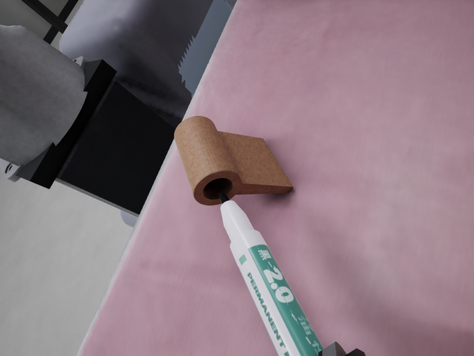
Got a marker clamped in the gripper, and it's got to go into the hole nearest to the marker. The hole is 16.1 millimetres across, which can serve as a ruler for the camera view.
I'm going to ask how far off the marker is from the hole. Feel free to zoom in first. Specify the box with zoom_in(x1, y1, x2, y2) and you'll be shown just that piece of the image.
zoom_in(160, 160, 280, 280)
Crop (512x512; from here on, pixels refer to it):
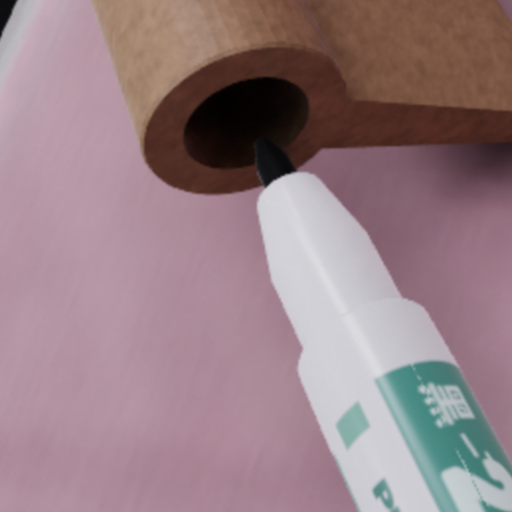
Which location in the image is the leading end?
(261, 141)
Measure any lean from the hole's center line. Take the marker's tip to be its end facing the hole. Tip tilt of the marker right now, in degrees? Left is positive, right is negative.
+3°
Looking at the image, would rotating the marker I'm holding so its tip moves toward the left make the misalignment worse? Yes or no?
Yes
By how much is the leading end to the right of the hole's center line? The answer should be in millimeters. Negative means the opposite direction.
0.9
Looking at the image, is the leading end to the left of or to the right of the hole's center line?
right
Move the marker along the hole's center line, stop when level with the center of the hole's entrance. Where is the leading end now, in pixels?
(256, 128)
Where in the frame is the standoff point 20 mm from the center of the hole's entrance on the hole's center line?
(299, 252)
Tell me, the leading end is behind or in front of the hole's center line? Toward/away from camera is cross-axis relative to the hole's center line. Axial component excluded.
behind
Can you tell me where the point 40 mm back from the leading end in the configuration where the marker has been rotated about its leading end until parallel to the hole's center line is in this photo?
(379, 423)
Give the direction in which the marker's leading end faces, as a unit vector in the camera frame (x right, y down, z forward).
[-0.38, -0.67, 0.64]
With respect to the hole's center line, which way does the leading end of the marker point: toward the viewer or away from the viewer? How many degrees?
away, 1°
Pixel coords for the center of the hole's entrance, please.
(247, 124)
